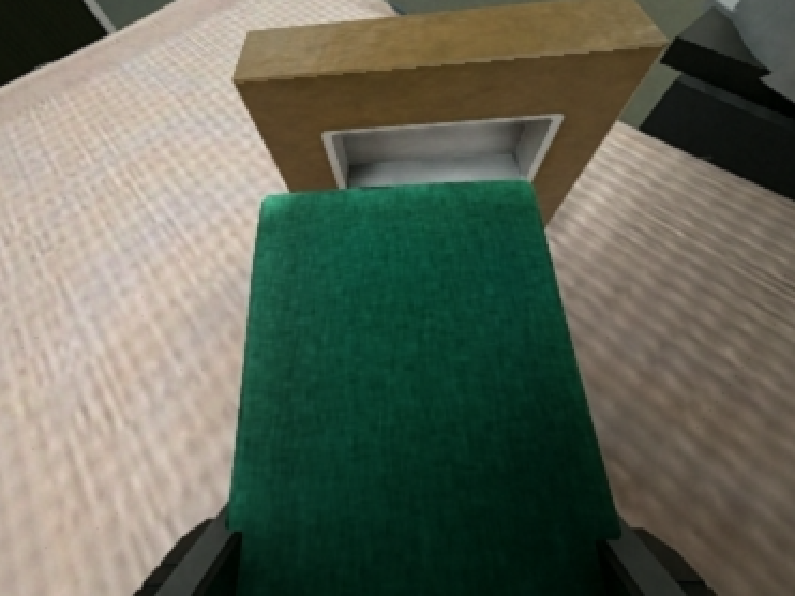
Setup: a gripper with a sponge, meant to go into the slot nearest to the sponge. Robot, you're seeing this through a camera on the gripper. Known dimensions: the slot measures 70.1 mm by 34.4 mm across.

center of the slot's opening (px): [436, 160]
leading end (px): [394, 208]
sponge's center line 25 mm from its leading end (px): [399, 301]
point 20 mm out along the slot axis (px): [443, 208]
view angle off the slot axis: 52 degrees
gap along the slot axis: 28.0 mm
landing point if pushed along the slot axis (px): [390, 135]
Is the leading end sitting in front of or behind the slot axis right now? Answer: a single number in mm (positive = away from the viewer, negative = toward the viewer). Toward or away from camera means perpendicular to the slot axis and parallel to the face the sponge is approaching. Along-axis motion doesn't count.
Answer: -15.9
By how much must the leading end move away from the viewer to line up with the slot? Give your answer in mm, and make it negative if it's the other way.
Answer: +15.9
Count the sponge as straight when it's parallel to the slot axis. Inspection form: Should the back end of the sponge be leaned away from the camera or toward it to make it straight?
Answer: The back end should be leaned 6° toward the camera.
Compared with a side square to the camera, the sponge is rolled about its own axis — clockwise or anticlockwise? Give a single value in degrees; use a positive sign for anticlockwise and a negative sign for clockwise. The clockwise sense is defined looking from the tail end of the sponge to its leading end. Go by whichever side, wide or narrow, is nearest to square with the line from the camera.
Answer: +2
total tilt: 6 degrees
